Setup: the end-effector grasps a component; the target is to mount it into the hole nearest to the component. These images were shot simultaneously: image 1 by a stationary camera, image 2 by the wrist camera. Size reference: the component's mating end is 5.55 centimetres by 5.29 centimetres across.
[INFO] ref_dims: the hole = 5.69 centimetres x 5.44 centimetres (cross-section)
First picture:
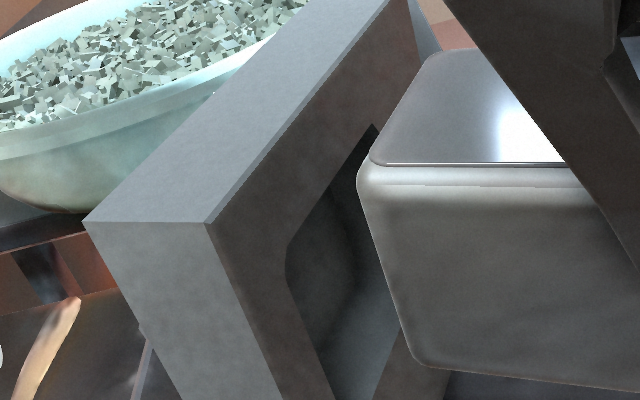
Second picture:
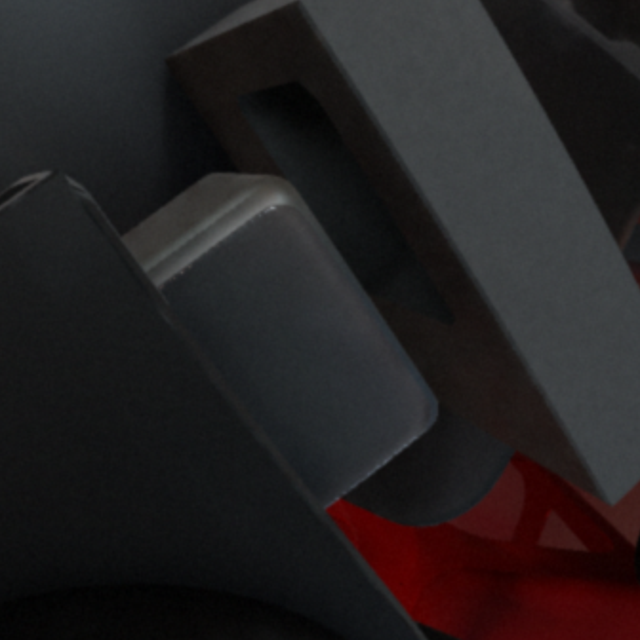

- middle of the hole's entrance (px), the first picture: [364, 271]
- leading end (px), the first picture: [416, 203]
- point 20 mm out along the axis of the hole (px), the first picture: [448, 275]
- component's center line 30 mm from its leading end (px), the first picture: [560, 201]
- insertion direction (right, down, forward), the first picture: [-0.89, 0.01, 0.46]
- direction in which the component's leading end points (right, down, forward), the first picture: [-0.89, 0.01, 0.46]
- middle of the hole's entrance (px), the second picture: [338, 203]
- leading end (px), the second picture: [327, 282]
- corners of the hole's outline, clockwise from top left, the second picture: [228, 93], [304, 80], [469, 337], [361, 289]
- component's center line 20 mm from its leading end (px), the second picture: [243, 347]
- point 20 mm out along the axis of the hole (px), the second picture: [260, 262]
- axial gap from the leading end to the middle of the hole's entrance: 13.9 mm
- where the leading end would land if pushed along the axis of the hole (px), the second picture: [383, 237]
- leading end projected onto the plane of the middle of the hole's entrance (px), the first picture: [358, 203]
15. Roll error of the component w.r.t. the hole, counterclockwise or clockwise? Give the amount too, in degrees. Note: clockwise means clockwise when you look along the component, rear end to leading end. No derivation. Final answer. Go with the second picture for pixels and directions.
counterclockwise, 1°
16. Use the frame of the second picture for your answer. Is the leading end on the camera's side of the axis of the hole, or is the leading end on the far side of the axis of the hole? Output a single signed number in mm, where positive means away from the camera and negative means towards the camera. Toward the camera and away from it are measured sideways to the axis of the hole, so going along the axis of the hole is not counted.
-11.8
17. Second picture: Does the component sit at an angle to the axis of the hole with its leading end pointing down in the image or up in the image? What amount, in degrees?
0°
